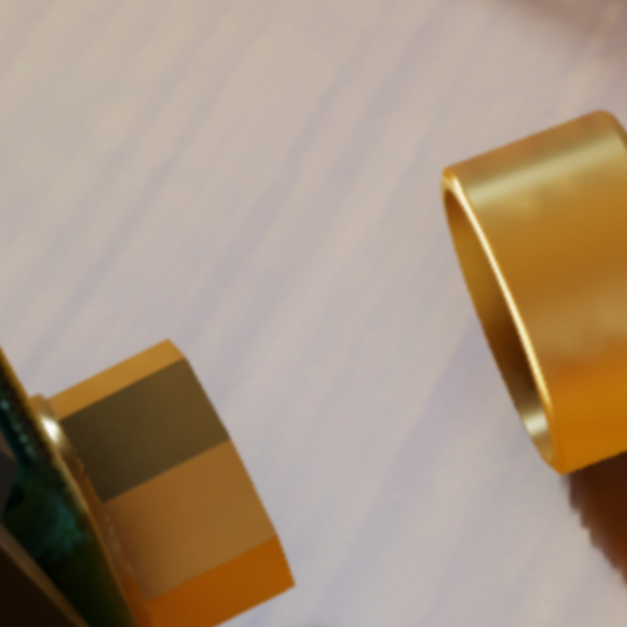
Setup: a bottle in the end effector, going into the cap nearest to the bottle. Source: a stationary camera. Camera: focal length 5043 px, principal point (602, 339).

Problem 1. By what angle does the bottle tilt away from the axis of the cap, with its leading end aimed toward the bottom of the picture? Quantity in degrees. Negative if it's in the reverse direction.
-4
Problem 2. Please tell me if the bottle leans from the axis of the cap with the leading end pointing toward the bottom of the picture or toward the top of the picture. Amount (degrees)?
up, 4°
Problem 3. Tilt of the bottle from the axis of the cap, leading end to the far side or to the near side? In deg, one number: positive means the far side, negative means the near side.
2
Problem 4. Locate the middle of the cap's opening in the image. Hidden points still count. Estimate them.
(497, 323)
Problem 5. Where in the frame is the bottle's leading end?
(235, 460)
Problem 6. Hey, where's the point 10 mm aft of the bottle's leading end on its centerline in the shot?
(135, 506)
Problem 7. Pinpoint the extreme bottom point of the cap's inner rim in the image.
(549, 460)
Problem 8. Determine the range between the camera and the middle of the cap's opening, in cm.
46.7 cm
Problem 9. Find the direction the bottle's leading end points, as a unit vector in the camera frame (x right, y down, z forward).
[0.89, -0.42, 0.15]
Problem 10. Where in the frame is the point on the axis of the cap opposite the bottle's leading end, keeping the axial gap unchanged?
(221, 429)
